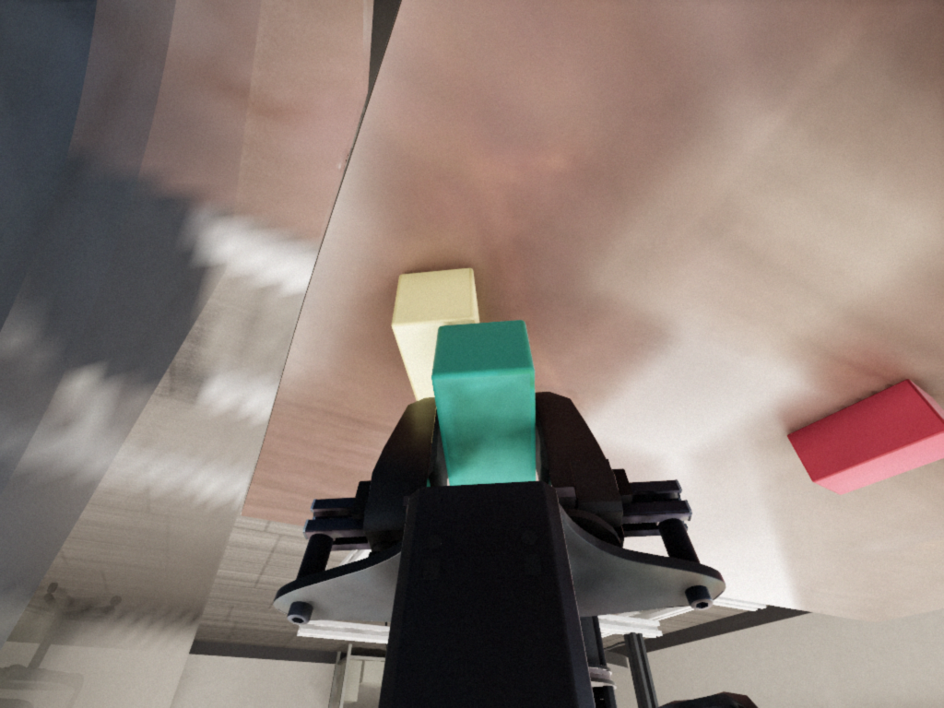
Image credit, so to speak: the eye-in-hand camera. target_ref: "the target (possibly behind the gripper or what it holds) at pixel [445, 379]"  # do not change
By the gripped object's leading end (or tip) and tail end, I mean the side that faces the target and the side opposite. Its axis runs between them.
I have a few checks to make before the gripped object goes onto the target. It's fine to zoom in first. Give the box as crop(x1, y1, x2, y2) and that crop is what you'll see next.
crop(370, 190, 640, 460)
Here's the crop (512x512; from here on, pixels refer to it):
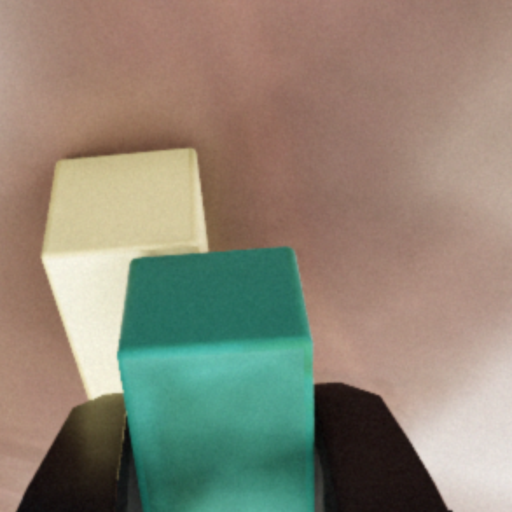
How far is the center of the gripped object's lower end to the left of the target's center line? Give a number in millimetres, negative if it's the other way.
-15.5
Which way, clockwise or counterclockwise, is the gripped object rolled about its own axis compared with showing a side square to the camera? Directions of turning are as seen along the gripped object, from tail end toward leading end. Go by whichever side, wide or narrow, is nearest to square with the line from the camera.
counterclockwise
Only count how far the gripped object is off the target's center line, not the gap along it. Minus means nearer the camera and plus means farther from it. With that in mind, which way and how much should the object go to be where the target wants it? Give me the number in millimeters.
+2.7 mm
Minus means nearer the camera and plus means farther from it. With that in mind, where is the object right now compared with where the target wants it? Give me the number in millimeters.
-2.7 mm
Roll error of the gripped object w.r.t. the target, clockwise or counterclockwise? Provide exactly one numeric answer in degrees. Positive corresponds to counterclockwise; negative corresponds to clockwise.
-1
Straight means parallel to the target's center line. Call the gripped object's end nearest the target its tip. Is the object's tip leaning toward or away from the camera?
It's leaning away from the camera.
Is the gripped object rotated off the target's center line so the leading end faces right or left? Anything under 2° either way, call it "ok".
ok
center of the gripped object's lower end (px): [222, 385]
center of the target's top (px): [144, 358]
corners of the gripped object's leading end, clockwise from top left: [128, 255], [294, 242], [300, 492], [164, 501]
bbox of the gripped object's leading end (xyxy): [128, 242, 300, 501]
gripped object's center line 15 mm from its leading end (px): [225, 438]
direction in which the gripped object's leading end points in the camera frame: [0.00, -0.55, 0.83]
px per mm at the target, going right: 4.9
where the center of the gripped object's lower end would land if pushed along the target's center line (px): [221, 350]
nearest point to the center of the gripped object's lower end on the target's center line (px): [142, 394]
